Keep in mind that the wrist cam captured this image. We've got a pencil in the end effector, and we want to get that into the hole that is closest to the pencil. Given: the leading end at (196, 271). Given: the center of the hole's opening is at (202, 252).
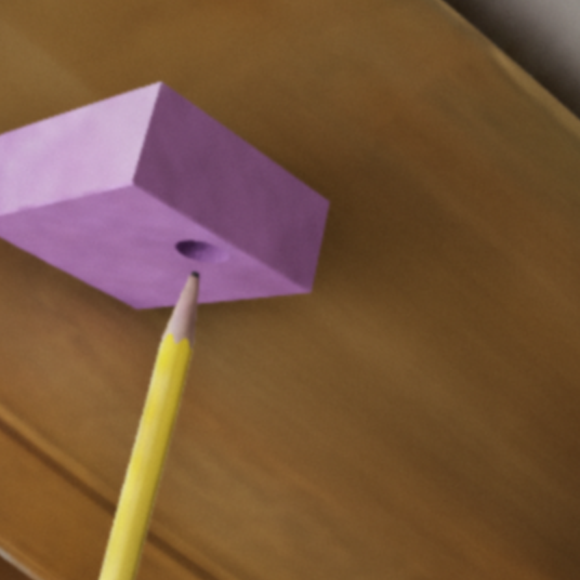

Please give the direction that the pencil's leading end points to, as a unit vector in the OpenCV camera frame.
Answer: [0.22, -0.90, 0.38]

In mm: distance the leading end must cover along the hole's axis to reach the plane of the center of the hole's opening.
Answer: 5.6 mm

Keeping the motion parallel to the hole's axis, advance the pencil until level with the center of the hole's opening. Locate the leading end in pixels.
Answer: (201, 247)

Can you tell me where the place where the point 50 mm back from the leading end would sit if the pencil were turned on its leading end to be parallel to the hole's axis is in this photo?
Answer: (141, 497)

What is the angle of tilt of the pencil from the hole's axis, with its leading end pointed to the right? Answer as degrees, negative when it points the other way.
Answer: 1.2

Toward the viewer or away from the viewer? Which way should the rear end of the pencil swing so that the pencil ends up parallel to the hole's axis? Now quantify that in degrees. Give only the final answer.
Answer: Toward, 0.8°

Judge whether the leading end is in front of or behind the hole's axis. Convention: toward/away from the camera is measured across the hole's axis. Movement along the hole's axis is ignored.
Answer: In front

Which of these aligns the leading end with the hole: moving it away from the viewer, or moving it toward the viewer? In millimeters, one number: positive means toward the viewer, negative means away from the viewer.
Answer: -2.4
